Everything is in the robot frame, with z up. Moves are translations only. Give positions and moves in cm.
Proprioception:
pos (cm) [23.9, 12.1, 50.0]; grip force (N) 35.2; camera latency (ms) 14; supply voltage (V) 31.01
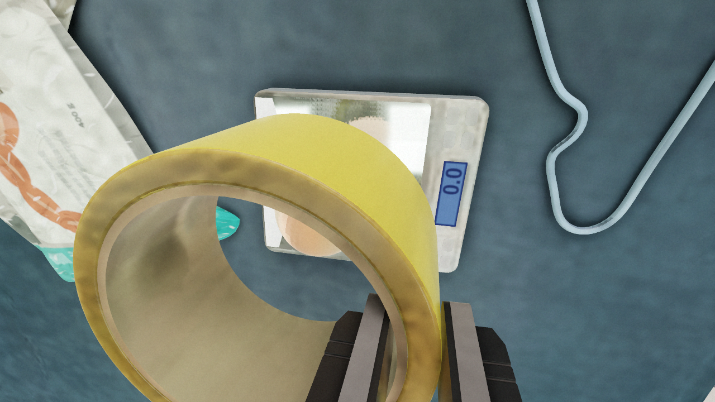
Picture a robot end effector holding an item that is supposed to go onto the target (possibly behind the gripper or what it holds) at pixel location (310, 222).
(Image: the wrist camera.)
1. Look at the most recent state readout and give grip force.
35.2 N
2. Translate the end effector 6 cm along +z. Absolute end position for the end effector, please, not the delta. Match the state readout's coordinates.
[23.9, 12.1, 56.0]
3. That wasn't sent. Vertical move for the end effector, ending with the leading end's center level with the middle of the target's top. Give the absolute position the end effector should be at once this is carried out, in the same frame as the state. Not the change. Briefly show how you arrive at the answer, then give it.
Now at [23.9, 12.1, 50.0]
Move by [0.0, 0.0, -1.7]
x: 23.9 + 0.0 = 23.9
y: 12.1 + 0.0 = 12.1
z: 50.0 - 1.7 = 48.3
=> [23.9, 12.1, 48.3]
